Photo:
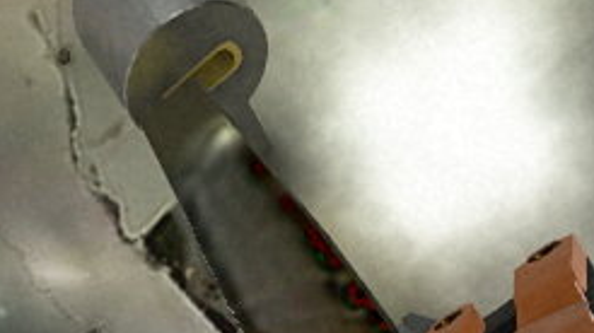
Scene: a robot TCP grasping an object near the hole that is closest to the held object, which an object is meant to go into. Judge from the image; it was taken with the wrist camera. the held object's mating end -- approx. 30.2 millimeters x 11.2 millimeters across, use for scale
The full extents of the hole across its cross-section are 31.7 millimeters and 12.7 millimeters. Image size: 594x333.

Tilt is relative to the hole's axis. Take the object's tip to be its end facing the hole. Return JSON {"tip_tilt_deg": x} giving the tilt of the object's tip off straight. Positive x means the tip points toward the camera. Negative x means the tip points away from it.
{"tip_tilt_deg": -6}
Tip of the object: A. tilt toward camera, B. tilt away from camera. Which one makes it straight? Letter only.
A
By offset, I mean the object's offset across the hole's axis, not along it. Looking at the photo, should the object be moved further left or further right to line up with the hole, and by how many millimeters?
Further right, 14 mm
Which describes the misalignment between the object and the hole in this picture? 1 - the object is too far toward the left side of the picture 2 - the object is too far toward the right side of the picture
1
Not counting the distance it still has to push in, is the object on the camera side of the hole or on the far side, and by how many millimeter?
On the camera side, 15 mm.
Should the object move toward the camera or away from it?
away
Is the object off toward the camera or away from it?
toward
